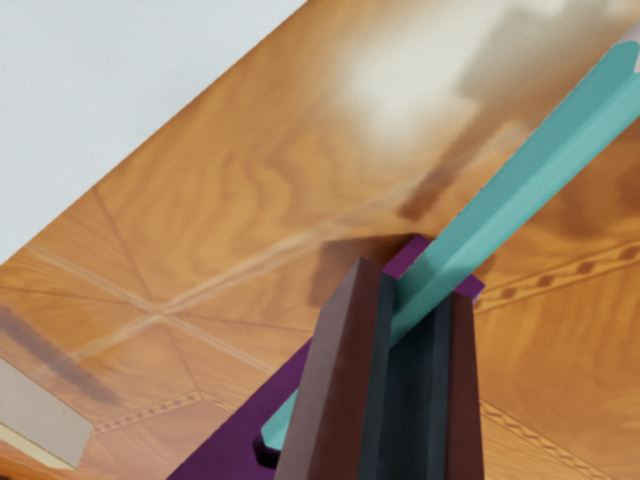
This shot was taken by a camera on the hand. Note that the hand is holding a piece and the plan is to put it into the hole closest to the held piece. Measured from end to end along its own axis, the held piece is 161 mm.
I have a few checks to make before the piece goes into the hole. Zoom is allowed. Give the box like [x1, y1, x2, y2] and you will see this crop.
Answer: [210, 370, 320, 480]
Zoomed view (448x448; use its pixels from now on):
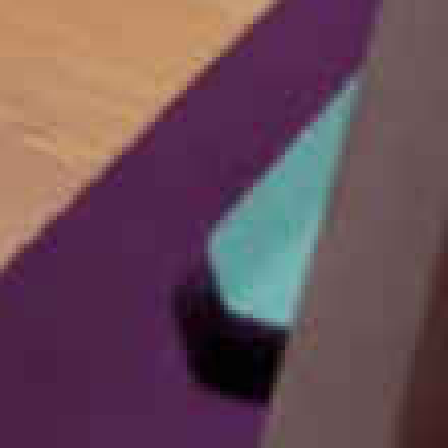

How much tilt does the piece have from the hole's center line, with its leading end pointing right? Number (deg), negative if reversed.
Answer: -13

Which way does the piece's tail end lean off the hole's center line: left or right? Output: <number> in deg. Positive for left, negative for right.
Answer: -13

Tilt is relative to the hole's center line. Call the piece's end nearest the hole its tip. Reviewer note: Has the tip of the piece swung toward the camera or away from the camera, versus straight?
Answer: The tip has swung 4° toward the camera.

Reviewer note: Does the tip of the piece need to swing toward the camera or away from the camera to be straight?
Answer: The tip needs to swing 4° away from the camera.

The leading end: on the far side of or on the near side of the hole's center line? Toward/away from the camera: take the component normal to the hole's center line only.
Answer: near side

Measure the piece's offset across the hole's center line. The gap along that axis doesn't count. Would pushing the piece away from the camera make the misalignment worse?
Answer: No

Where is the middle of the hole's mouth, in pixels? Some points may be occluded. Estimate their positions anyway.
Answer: (262, 318)

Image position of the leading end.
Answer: (268, 262)

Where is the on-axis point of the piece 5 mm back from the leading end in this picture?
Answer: (292, 238)

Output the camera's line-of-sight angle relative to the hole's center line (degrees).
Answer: 17

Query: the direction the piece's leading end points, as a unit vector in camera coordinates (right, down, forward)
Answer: [-0.36, 0.53, 0.77]

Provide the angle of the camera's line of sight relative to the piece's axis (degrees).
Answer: 26

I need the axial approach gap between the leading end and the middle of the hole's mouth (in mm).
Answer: 20.2

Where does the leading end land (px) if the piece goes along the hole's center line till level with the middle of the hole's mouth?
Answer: (244, 352)

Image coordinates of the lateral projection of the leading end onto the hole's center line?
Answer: (287, 226)

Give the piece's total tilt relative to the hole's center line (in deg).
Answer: 13
